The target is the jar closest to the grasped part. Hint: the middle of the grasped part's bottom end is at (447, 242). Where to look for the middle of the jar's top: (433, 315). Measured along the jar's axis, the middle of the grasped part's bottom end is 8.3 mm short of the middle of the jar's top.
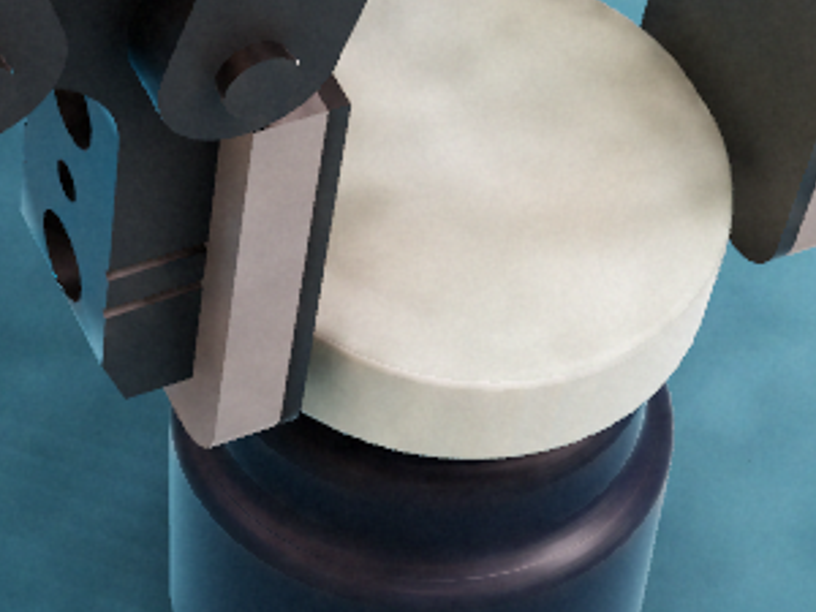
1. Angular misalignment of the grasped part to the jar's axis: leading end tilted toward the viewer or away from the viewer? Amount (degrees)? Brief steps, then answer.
If it were straight, the grasped part would be seen about 45° from end-on
It's seen about 38° from end-on
Its top leans 45 - 38 = 7° toward the viewer, so its leading end points away from the viewer
Final answer: away, 7°
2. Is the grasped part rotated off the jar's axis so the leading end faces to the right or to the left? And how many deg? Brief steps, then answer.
Leading end at (447, 242)
10 mm back along its center line: (466, 159)
If it were straight, that would be at (457, 146)
The difference has a component of 10.3 px to the right
At about 13.69 px/mm, that's 10.3 / 13.69 = 0.8 mm
Its top leans asin(0.8 / 10) = 5° that way, so its leading end points to the left
Final answer: left, 5°
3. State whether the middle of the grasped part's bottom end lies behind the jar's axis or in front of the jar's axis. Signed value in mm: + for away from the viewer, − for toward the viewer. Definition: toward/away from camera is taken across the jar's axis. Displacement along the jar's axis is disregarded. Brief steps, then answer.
Leading end at (447, 242), jar at (433, 315)
Gap along the axis ≈ 8.3 mm
Pushed straight on, it lands at (439, 318)
Its miss has a component of 1.8 px toward the viewer
Scale that way ≈ 9.36 px/mm
Offset = 1.8 / 9.36 = 0.2 mm
Final answer: -0.2
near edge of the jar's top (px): (416, 484)
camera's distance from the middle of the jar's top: 25.2 cm
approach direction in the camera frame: [-0.10, 0.68, 0.73]
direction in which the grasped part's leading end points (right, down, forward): [-0.17, 0.58, 0.80]
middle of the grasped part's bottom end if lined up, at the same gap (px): (441, 239)
